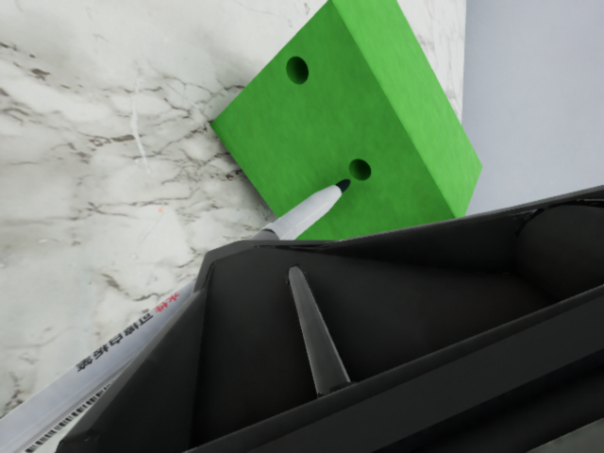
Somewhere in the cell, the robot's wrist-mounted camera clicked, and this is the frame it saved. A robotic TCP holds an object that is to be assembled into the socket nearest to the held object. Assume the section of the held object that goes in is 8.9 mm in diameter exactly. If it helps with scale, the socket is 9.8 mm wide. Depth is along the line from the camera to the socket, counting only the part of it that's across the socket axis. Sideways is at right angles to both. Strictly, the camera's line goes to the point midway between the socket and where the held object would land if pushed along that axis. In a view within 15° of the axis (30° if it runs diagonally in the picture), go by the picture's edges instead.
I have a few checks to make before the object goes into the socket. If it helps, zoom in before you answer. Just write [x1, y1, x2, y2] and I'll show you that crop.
[290, 140, 390, 240]
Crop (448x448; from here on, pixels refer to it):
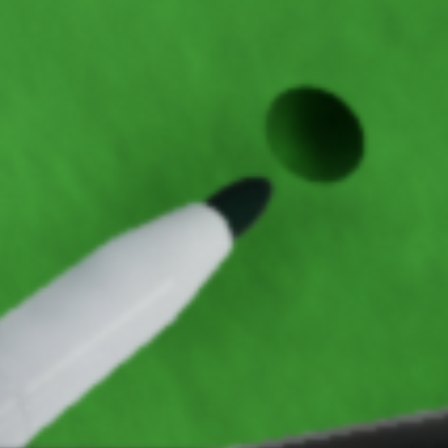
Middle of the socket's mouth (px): [314, 135]
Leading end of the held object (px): [268, 183]
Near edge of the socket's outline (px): [344, 101]
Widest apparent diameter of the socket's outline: 107 px
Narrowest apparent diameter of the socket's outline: 88 px
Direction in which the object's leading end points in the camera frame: [0.68, -0.54, 0.50]
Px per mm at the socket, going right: 11.1
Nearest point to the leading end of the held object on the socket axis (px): [294, 158]

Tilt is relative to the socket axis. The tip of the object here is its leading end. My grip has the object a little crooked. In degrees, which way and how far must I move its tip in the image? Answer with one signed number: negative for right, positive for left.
9°

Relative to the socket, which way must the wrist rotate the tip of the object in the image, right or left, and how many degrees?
Left, 9 degrees

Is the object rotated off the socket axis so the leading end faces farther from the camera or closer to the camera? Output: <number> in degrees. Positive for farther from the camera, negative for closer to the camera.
-9

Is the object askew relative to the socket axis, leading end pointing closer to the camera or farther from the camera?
Closer

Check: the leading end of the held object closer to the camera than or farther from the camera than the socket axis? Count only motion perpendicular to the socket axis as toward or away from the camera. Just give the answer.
Farther

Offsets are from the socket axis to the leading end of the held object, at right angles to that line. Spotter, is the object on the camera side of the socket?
No
